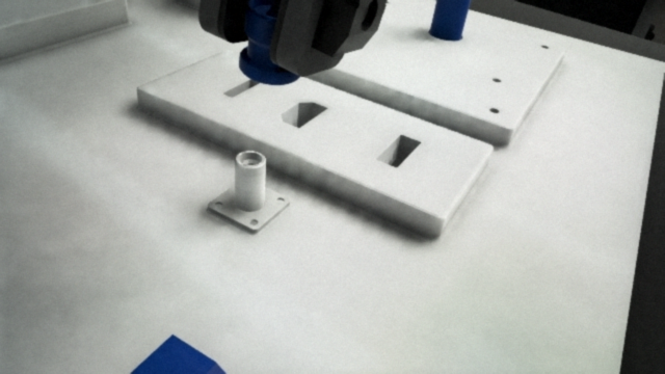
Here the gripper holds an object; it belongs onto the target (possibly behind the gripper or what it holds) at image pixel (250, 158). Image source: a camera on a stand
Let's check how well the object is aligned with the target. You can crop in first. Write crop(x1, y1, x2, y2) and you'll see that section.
crop(70, 0, 380, 310)
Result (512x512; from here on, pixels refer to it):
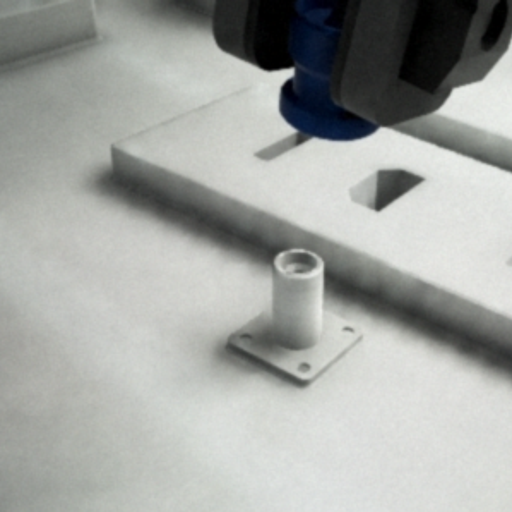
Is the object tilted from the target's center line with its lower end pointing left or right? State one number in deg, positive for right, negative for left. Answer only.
-4
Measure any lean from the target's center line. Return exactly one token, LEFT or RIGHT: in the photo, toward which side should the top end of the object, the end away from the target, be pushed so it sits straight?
LEFT
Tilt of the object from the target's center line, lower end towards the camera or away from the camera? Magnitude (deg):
Away, 4 degrees
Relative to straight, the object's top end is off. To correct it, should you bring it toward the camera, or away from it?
away
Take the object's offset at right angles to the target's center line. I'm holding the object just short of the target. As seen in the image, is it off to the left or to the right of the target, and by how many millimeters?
To the right, 4 mm
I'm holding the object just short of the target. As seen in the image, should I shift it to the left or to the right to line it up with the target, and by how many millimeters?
To the left, 4 mm
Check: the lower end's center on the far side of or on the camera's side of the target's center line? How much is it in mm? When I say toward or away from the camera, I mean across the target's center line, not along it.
Camera's side, 6 mm
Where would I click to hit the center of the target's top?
(298, 262)
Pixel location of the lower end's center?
(330, 116)
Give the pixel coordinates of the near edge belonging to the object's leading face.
(330, 142)
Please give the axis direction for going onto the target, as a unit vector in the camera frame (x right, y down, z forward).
[-0.11, 0.80, 0.59]
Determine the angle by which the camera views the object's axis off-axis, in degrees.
62 degrees
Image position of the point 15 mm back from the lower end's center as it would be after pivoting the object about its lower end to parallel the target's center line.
(335, 6)
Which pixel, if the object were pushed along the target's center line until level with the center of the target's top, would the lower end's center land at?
(323, 285)
